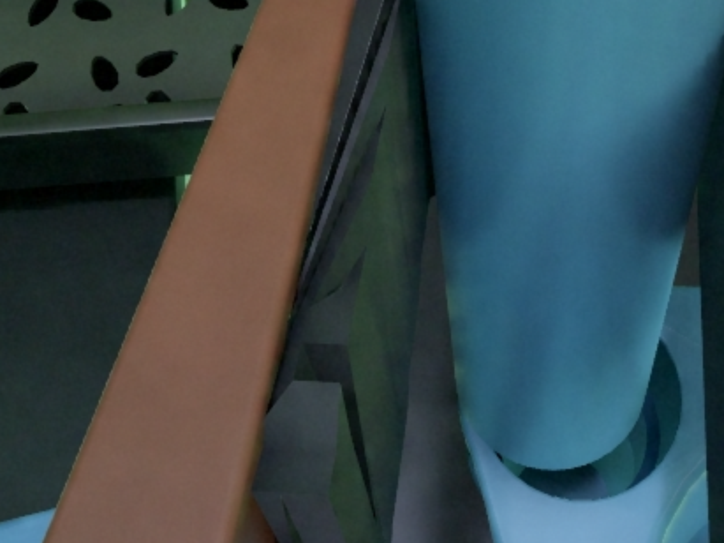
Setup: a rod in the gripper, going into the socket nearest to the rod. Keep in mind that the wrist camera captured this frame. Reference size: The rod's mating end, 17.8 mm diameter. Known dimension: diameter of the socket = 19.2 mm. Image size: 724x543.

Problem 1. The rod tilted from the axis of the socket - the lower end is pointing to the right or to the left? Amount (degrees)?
Left, 1°
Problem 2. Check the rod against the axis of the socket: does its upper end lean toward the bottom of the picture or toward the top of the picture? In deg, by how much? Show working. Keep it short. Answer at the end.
Lower end at [549, 383]
30 mm back along its center line: [561, 200]
If it were straight, that would be at [558, 279]
The difference has a component of 81.9 px toward the top of the picture
At about 12.99 px/mm, that's 81.9 / 12.99 = 6.3 mm
Its upper end leans asin(6.3 / 30) = 12° that way, so its lower end points toward the bottom of the picture
Answer: Up, 12°
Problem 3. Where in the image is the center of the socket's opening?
[578, 392]
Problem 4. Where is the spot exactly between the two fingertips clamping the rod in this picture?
[576, 48]
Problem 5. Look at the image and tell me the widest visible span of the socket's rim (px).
208 px
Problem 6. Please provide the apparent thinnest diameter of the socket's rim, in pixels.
198 px
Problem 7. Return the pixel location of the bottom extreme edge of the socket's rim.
[583, 500]
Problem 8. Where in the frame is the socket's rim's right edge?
[680, 391]
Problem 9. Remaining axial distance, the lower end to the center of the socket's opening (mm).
Can't tell exactly when looking along the axis: about 0 to 10 mm. A look from the side would settle it.
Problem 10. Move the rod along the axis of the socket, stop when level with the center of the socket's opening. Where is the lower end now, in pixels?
[549, 390]
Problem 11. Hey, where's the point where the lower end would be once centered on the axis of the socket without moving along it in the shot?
[579, 385]
